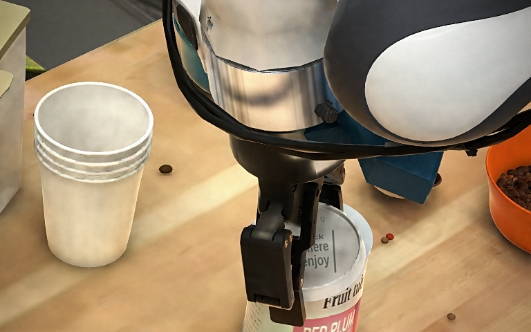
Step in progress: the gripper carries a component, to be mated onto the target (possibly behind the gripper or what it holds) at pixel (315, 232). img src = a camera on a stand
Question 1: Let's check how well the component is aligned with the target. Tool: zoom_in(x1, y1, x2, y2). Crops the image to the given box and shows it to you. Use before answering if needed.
zoom_in(140, 62, 410, 332)
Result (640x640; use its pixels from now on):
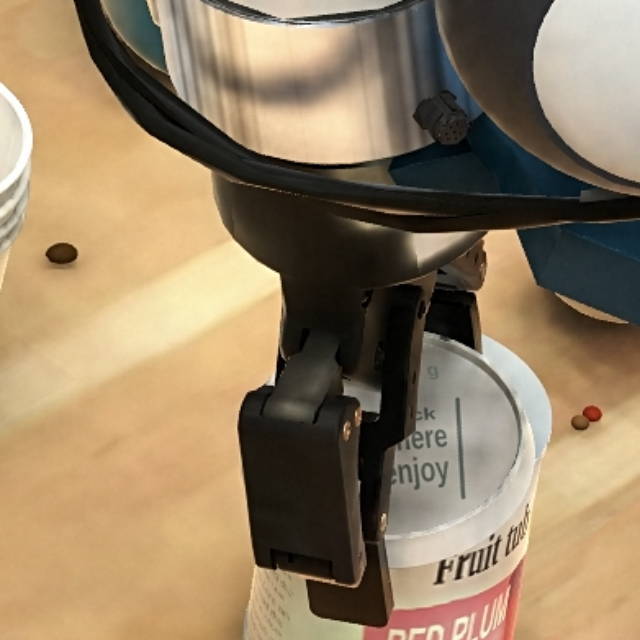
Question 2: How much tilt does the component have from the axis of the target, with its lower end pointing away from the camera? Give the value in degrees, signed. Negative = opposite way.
8
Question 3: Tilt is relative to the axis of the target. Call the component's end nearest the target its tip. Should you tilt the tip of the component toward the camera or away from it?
toward
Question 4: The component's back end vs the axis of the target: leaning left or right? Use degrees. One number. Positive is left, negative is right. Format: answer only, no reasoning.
7
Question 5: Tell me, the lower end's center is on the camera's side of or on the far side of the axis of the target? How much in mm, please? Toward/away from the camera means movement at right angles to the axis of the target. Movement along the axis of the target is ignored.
camera's side, 32 mm
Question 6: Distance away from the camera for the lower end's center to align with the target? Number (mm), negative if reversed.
32
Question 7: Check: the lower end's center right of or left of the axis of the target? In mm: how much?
left, 6 mm
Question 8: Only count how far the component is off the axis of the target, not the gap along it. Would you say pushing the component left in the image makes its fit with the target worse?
Yes
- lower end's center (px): [387, 455]
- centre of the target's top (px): [415, 403]
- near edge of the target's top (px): [402, 495]
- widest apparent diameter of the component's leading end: 295 px
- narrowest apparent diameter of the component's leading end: 223 px
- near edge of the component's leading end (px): [372, 569]
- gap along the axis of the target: 7 mm
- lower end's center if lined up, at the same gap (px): [418, 383]
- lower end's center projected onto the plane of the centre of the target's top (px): [384, 475]
